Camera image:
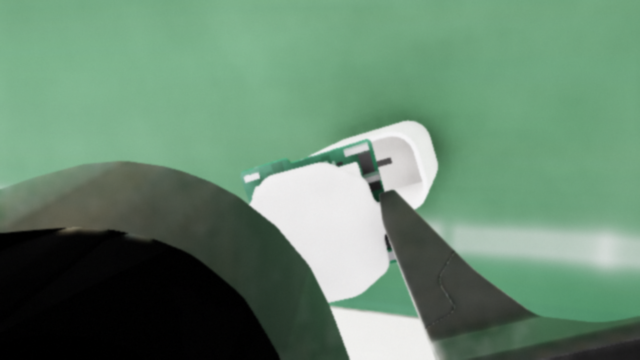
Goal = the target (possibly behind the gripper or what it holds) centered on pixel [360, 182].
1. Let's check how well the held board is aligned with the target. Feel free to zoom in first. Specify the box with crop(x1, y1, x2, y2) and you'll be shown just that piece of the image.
crop(160, 30, 490, 360)
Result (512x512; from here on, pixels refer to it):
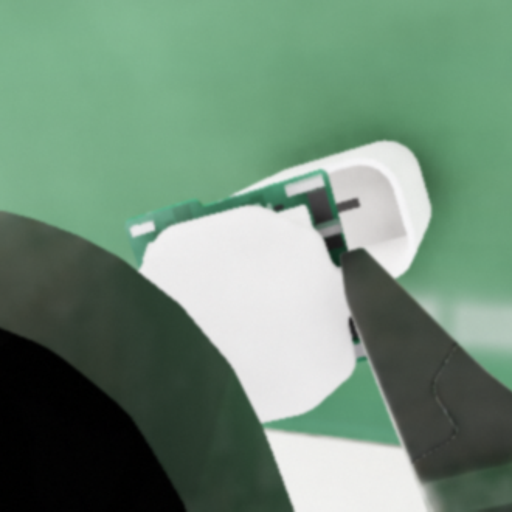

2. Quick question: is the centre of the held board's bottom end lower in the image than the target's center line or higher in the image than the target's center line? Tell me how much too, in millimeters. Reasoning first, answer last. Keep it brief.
Leading end at (254, 295), target at (311, 236)
Gap along the axis ≈ 36.8 mm
Pushed straight on, it lands at (302, 249)
Its miss has a component of 14.1 px down in the image
Scale that way ≈ 4.51 px/mm
Offset = 14.1 / 4.51 = 3.1 mm
Final answer: lower, 3.1 mm

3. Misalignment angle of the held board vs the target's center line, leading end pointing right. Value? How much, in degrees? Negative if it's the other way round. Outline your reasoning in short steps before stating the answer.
Leading end at (254, 295)
10 mm back along its center line: (250, 318)
If it were straight, that would be at (236, 311)
The difference has a component of 13.1 px right
At about 5.9 px/mm, that's 13.1 / 5.9 = 2.2 mm
Its back end leans asin(2.2 / 10) = 13° that way, so its leading end points left
Final answer: -13

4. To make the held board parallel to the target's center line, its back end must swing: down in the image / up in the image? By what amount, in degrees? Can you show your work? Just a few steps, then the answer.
Leading end at (254, 295)
10 mm back along its center line: (250, 318)
If it were straight, that would be at (236, 311)
The difference has a component of 6.7 px down in the image
At about 5.9 px/mm, that's 6.7 / 5.9 = 1.1 mm
Its back end leans asin(1.1 / 10) = 6° that way, so its leading end points up in the image
Final answer: up, 6 deg
